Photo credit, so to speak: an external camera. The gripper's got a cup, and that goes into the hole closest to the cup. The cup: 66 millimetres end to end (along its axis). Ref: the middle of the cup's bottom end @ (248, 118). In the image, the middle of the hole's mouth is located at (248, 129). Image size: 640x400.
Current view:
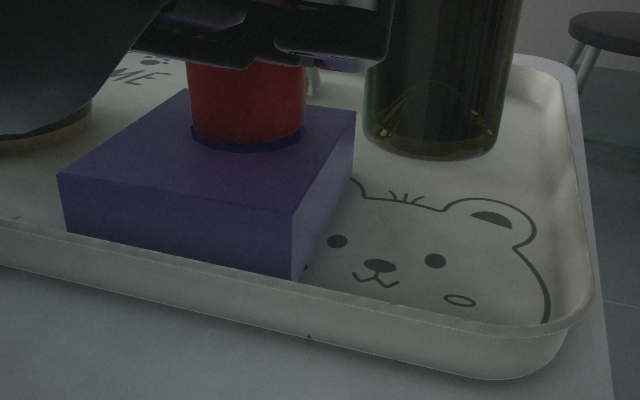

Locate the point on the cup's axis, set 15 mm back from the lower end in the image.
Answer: (246, 82)

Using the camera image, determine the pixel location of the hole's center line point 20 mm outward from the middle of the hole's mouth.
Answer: (247, 80)

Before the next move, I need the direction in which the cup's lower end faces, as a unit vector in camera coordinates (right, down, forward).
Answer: [-0.01, 0.85, 0.53]

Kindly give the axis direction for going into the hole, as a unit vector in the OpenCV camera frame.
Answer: [-0.04, 0.87, 0.49]

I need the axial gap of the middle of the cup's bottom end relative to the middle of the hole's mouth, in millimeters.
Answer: 3.7 mm

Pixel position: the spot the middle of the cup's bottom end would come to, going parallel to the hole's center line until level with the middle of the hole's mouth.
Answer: (249, 127)

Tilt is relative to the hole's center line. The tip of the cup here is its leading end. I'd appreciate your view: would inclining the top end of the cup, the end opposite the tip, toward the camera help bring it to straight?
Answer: No

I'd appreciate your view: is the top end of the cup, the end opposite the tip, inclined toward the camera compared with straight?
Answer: Yes

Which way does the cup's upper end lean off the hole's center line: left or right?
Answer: Left

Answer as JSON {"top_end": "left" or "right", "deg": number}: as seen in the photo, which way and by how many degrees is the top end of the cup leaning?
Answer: {"top_end": "left", "deg": 2}

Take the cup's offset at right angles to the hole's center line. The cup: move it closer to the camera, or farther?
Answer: Closer

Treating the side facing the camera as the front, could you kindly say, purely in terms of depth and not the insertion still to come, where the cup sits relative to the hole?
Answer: Behind it

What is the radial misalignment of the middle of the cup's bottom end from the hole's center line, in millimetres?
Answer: 1.9 mm
